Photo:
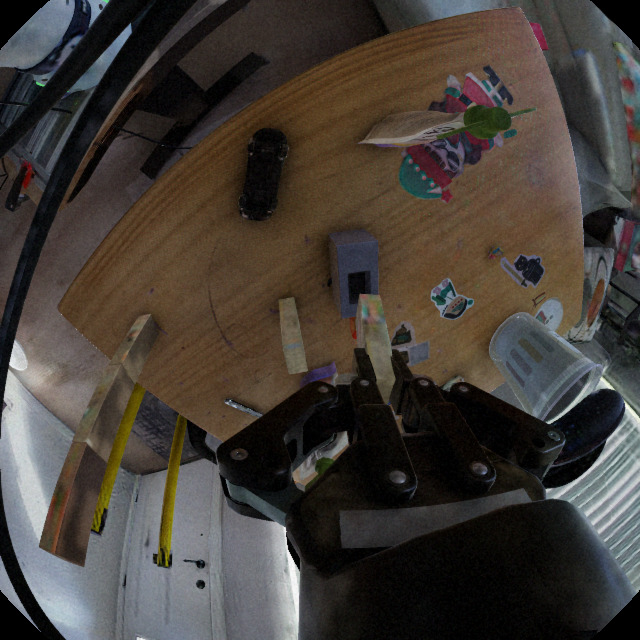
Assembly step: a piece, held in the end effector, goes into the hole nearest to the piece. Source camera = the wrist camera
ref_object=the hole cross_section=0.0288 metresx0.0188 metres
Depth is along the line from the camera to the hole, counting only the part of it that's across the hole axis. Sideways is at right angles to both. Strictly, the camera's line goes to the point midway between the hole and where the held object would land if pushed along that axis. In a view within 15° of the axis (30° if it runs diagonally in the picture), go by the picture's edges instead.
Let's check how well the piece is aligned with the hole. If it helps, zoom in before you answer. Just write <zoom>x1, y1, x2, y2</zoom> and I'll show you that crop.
<zoom>300, 200, 510, 410</zoom>
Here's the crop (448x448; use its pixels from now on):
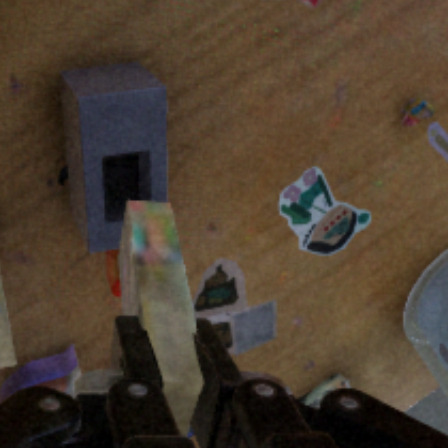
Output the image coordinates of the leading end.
[143, 230]
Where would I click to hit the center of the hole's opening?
[127, 187]
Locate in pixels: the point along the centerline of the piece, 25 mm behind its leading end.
[151, 279]
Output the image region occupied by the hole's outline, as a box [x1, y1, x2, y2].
[101, 149, 151, 223]
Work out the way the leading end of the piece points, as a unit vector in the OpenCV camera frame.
[0.03, -0.64, 0.77]
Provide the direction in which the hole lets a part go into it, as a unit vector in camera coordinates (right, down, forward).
[-0.16, -0.53, 0.83]
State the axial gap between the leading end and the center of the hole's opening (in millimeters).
30.8 mm
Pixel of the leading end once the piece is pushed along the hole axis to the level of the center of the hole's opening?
[119, 190]
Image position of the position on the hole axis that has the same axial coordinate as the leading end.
[152, 227]
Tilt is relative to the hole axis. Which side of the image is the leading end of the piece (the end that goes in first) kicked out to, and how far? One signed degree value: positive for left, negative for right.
-13°
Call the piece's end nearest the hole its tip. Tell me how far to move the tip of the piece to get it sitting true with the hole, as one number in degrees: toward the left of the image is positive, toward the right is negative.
13°
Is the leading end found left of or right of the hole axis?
left
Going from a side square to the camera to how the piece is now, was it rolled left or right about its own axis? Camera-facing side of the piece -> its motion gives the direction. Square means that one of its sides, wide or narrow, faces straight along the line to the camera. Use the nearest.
right
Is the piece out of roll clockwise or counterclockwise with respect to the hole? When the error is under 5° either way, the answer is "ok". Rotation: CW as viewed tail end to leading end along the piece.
clockwise
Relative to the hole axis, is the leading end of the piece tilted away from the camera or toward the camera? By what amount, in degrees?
0°
